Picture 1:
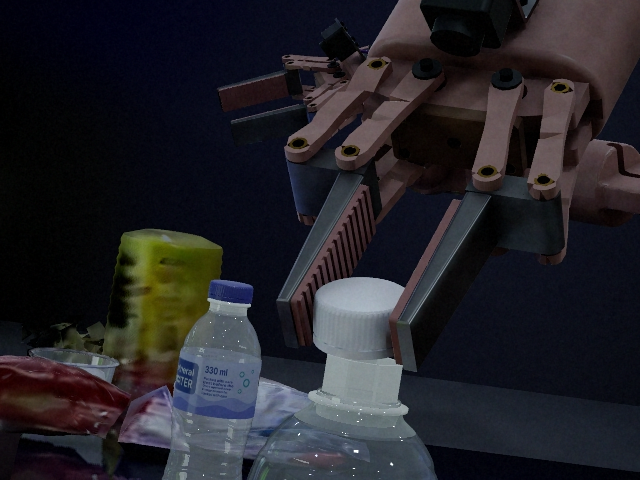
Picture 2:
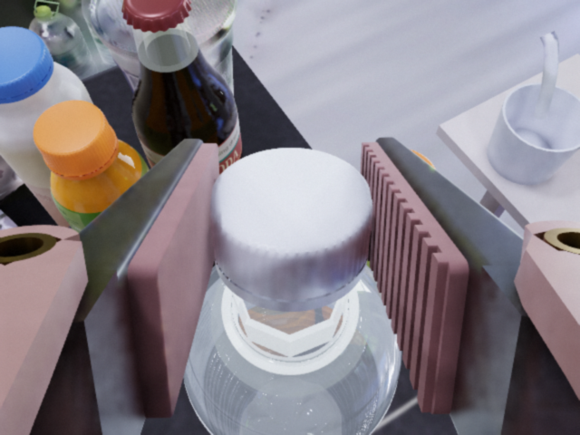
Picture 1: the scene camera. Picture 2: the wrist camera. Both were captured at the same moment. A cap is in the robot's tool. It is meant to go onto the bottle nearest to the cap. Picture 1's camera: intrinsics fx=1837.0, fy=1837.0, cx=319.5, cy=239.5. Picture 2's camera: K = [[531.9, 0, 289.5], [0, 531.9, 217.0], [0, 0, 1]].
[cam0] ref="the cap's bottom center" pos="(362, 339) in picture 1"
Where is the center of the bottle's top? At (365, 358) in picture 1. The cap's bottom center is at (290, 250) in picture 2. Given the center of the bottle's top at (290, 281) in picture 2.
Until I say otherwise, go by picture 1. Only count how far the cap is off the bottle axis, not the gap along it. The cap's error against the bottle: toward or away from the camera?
Toward
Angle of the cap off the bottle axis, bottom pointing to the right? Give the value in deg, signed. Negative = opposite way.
7
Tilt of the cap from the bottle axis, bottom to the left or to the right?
right
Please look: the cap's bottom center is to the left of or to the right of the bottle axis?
left
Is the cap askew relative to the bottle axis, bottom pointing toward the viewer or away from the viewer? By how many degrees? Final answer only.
away, 17 degrees
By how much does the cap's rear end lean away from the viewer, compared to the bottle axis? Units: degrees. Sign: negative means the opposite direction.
-17
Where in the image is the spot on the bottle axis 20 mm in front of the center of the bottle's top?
(375, 294)
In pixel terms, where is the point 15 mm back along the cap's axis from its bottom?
(363, 294)
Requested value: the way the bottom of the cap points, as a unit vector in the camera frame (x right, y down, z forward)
[-0.01, 0.93, 0.36]
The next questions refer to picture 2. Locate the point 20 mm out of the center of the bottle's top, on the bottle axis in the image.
(289, 237)
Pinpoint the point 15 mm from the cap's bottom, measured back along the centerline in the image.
(291, 192)
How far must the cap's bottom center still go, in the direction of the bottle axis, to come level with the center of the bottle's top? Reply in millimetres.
6.0 mm
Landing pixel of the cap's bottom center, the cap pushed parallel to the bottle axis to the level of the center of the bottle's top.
(290, 262)
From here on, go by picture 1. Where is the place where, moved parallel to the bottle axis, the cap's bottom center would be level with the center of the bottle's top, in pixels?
(359, 358)
